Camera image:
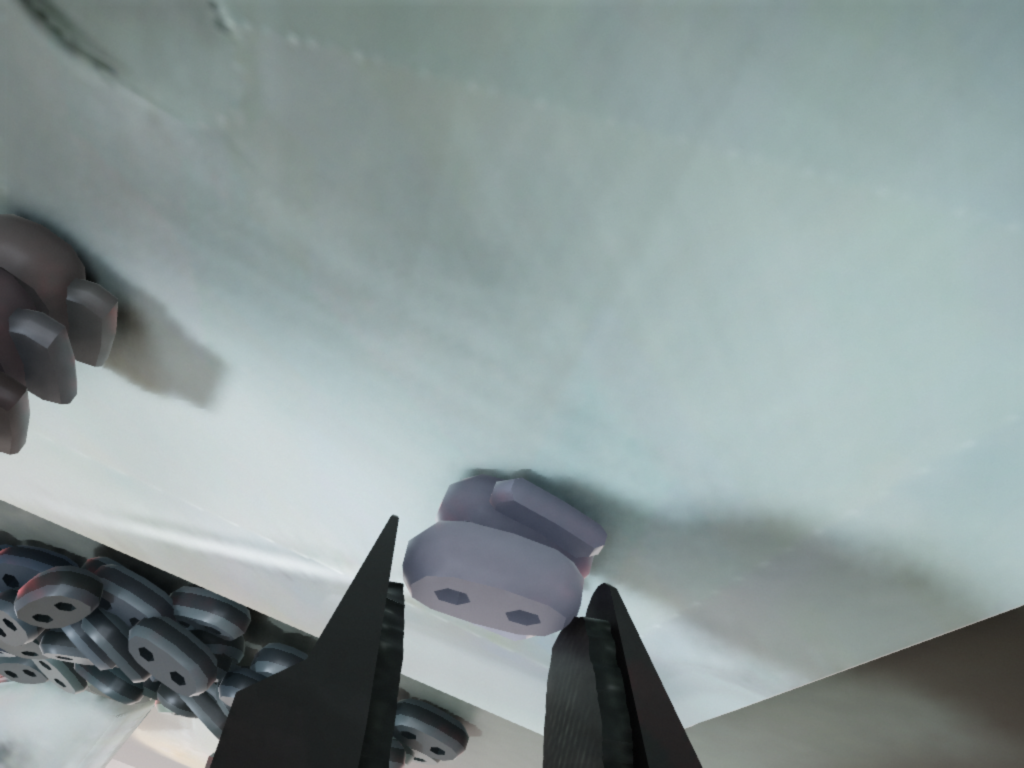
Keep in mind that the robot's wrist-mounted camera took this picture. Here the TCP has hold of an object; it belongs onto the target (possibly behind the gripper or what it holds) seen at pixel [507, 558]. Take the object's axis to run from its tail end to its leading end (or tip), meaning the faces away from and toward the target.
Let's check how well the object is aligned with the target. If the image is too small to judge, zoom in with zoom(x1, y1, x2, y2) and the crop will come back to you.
zoom(350, 330, 640, 620)
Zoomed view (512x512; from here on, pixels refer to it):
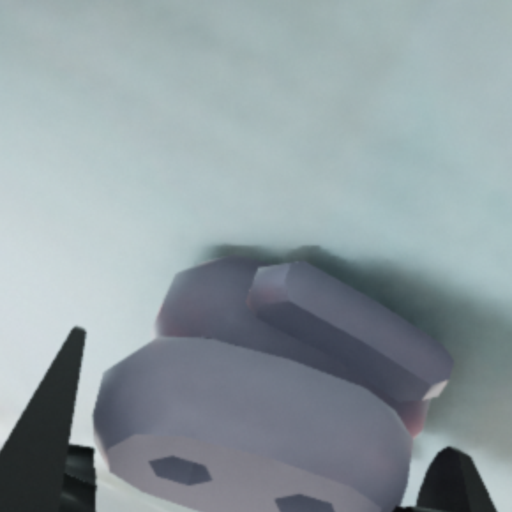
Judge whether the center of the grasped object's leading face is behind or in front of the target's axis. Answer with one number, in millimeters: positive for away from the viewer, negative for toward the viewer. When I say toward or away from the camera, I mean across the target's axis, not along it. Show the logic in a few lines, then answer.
Leading end at (261,393), target at (277,404)
Gap along the axis ≈ 2.6 mm
Pushed straight on, it lands at (273,361)
Its miss has a component of 38.7 px toward the viewer
Scale that way ≈ 6.0 px/mm
Offset = 38.7 / 6.0 = 6.4 mm
=> -6.4
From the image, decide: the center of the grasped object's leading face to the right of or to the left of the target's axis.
left
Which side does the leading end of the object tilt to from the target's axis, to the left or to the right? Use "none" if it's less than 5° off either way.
left
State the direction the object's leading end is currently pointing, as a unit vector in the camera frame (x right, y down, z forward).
[0.16, -0.79, 0.60]
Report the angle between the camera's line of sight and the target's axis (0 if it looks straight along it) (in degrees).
65
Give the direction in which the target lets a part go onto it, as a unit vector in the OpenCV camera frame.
[0.29, -0.76, 0.58]
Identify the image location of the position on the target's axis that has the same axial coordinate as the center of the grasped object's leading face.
(267,435)
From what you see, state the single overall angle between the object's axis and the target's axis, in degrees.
8
